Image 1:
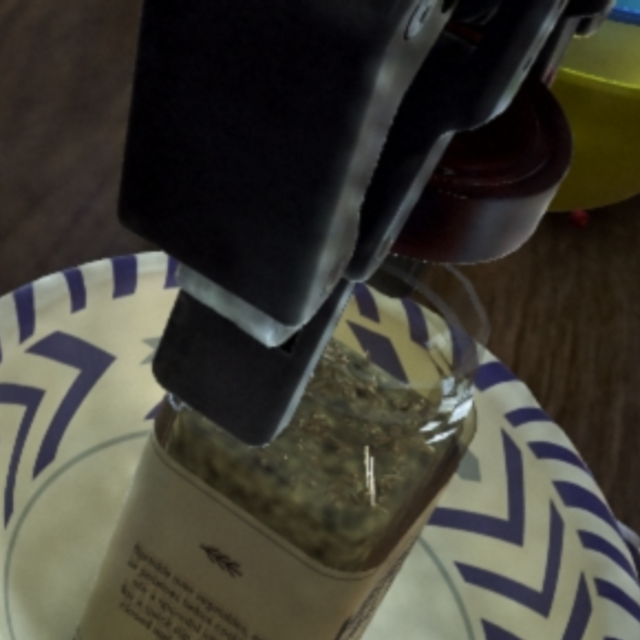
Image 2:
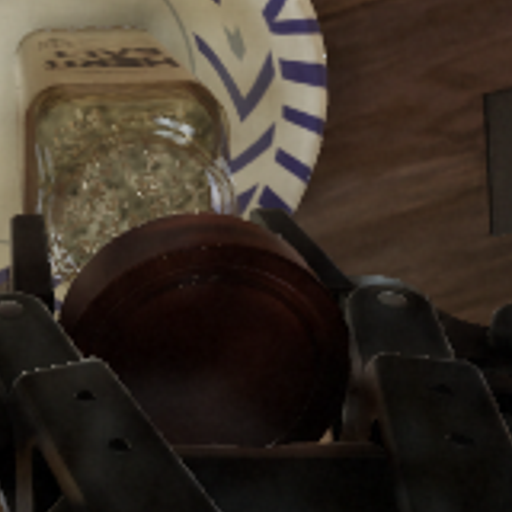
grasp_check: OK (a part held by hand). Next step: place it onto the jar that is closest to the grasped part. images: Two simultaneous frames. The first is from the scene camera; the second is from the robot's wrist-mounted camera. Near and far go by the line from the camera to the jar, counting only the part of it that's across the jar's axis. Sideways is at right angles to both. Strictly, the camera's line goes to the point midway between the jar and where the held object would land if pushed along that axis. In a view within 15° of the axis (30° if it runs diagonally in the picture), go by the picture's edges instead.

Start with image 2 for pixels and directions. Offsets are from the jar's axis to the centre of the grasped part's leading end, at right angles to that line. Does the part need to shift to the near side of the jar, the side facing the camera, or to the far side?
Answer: near
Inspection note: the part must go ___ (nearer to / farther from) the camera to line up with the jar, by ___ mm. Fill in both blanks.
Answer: Nearer to, 5.9 mm
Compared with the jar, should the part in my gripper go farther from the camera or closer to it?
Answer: It should go closer to the camera.
